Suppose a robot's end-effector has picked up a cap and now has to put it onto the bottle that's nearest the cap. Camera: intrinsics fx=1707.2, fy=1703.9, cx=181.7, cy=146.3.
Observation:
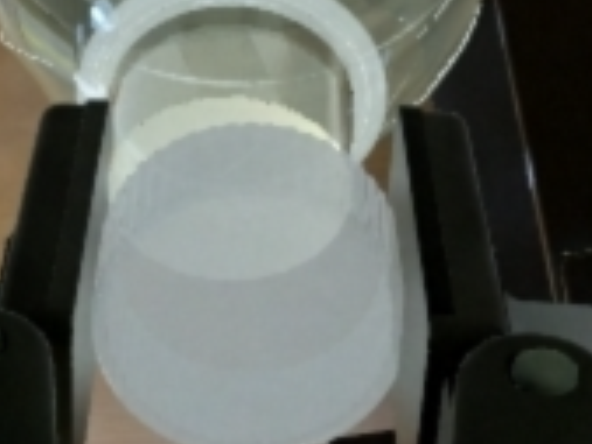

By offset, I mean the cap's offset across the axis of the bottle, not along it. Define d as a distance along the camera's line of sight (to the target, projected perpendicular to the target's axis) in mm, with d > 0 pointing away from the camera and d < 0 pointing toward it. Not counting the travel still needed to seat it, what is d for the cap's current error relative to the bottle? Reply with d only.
4.2

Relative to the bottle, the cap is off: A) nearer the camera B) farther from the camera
B

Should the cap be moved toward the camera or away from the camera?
toward the camera

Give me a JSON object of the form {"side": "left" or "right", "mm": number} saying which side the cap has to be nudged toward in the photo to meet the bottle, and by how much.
{"side": "left", "mm": 2.1}

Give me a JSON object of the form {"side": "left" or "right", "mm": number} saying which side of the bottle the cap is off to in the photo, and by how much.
{"side": "right", "mm": 2.1}

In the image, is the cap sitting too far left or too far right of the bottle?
Right

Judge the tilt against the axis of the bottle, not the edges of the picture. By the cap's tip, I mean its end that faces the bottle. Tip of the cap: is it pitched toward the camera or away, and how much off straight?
Away, 15°

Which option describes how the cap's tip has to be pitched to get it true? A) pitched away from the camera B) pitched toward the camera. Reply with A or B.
B

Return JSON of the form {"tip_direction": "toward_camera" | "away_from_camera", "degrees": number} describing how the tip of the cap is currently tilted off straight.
{"tip_direction": "away_from_camera", "degrees": 15}
